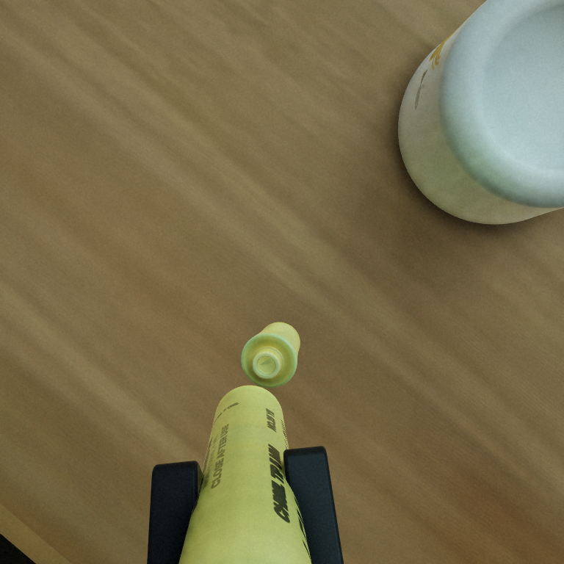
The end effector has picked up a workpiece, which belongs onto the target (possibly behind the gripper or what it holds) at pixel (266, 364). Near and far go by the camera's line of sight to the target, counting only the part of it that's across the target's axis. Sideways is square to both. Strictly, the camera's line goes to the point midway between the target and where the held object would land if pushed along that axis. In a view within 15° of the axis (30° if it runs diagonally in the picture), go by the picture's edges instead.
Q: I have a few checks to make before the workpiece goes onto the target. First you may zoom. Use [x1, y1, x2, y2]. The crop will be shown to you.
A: [170, 330, 330, 490]
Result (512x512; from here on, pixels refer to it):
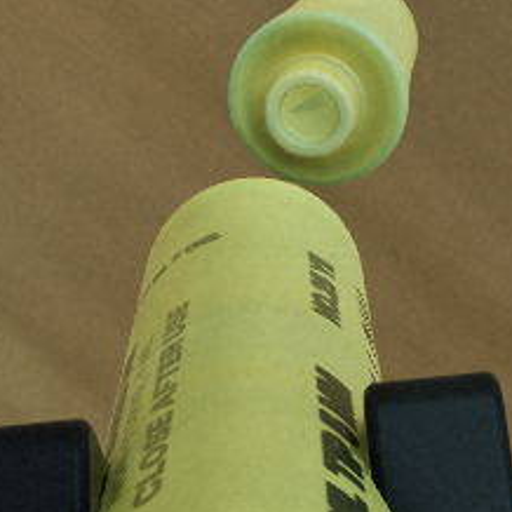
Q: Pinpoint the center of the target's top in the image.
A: [310, 110]
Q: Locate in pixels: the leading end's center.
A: [253, 282]
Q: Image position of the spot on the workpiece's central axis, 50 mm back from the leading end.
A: [249, 506]
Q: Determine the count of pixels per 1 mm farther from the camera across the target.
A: 9.5
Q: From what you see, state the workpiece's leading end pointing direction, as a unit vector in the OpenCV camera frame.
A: [-0.05, 0.00, 1.00]
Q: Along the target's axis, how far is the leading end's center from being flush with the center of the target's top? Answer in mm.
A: 28.4 mm
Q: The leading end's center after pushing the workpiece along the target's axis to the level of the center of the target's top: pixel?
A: [311, 171]
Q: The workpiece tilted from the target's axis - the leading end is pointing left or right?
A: Left
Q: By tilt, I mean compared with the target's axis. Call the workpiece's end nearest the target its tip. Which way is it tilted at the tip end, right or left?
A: left
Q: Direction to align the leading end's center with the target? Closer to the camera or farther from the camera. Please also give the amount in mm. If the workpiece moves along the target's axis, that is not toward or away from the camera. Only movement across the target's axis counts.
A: Closer, 5.6 mm
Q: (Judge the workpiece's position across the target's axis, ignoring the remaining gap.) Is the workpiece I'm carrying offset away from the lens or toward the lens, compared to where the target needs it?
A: It's offset away from the lens.
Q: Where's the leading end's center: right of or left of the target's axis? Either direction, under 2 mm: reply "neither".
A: Right
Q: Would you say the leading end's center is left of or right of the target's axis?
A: Right
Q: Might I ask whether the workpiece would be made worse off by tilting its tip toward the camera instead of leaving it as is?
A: No
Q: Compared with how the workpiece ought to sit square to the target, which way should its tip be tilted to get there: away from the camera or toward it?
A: Toward it
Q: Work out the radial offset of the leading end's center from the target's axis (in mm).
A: 6.4 mm
